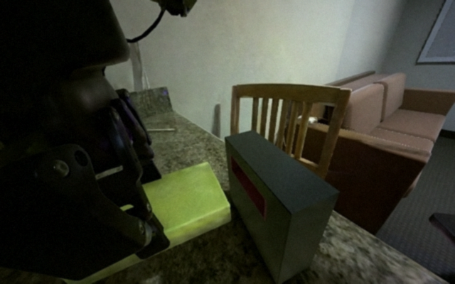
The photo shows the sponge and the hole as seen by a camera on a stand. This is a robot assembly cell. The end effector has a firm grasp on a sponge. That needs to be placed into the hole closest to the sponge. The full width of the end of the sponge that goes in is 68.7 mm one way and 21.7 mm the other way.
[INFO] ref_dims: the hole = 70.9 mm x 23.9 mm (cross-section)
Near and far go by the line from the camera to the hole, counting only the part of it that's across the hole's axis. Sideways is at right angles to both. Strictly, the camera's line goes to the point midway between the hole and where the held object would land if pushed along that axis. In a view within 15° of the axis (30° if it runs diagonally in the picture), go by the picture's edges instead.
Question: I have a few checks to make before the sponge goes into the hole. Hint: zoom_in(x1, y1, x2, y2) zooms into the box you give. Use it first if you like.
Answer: zoom_in(110, 80, 310, 280)
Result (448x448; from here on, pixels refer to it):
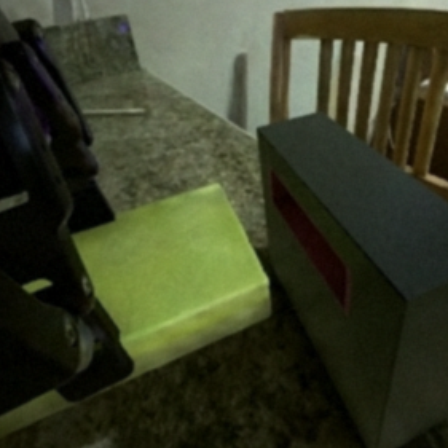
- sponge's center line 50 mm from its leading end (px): [131, 279]
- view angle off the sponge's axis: 81°
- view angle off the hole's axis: 72°

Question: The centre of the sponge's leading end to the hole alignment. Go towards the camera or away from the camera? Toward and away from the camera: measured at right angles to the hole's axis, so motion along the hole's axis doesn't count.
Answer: towards
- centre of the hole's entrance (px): [301, 227]
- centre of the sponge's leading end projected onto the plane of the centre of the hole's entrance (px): [293, 221]
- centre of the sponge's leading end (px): [243, 238]
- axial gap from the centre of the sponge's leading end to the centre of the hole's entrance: 25.7 mm
